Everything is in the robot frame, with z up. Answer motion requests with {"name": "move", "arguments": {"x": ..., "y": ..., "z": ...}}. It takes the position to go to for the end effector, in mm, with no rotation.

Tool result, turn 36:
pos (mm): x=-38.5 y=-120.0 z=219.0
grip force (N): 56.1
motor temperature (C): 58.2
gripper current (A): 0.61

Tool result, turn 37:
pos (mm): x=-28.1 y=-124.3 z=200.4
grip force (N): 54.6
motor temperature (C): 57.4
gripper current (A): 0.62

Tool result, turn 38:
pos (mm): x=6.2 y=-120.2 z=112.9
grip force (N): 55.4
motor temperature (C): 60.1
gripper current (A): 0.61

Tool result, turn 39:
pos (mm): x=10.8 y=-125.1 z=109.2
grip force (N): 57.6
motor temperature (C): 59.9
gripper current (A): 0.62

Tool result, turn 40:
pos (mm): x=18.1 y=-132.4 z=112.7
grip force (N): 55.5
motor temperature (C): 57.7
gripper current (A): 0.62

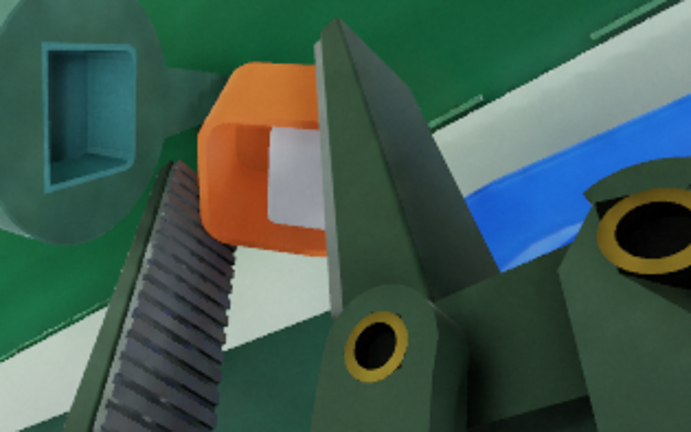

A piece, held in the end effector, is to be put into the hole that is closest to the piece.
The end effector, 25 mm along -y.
{"name": "move", "arguments": {"x": 18.1, "y": -157.4, "z": 112.7}}
